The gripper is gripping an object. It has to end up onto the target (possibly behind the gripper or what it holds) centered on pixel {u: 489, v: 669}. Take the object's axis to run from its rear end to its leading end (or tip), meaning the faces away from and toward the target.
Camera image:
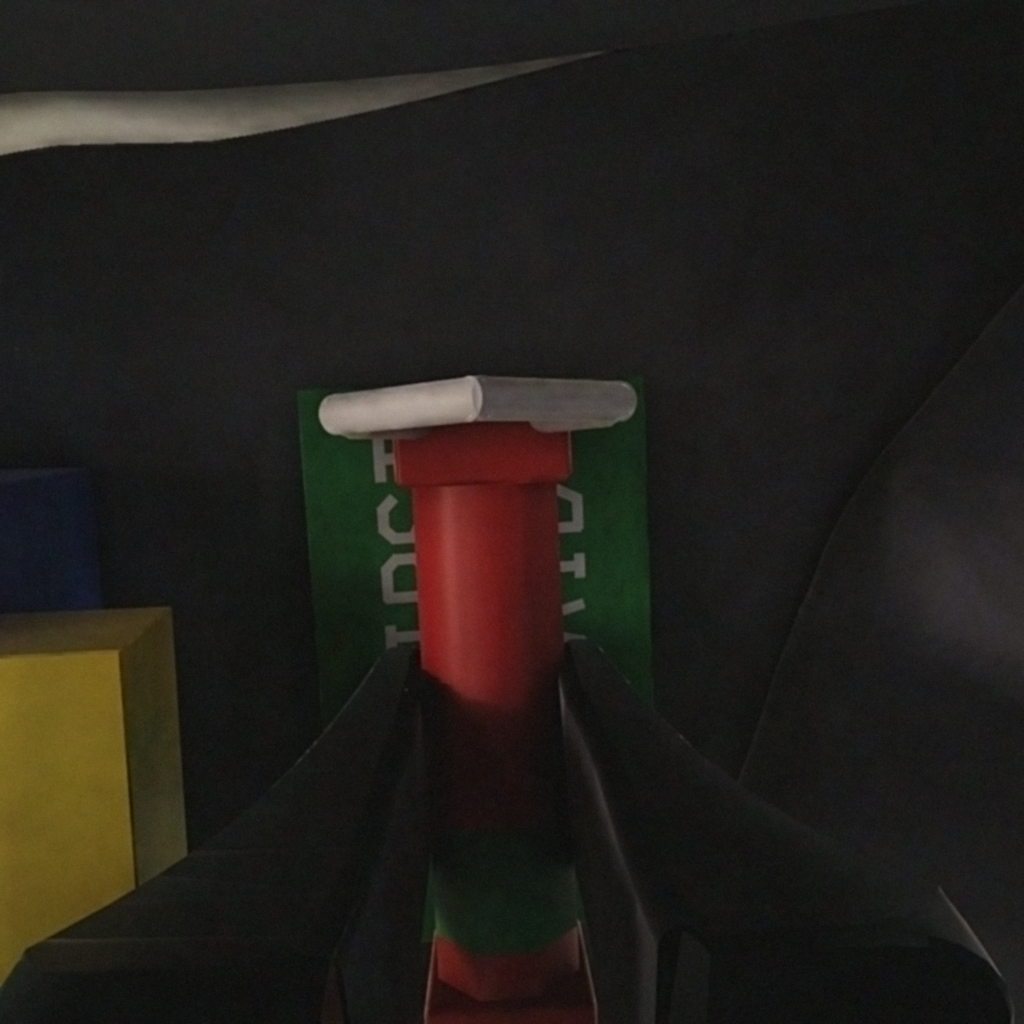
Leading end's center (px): (496, 702)
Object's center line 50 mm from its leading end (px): (500, 846)
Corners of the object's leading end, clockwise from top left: (406, 406), (554, 399), (582, 988), (438, 997)
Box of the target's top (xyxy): [293, 373, 661, 956]
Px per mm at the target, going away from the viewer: 5.6
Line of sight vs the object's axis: 15°
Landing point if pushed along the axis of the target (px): (483, 665)
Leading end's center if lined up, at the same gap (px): (503, 706)
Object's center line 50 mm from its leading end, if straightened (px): (558, 882)
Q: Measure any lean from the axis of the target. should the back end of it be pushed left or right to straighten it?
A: right
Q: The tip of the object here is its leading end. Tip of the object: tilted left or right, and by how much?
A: Right by 4°
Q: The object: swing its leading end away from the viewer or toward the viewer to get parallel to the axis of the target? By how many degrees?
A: Toward, 6°
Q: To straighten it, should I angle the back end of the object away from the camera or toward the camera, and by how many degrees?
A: Away from the camera, 6 degrees
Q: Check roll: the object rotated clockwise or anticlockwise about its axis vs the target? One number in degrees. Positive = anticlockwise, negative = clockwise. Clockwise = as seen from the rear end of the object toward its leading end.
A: 0
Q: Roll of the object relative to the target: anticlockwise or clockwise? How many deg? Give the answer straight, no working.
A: 0°
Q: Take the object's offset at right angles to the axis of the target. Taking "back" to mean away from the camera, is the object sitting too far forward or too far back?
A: too far forward
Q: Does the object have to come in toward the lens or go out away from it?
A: out
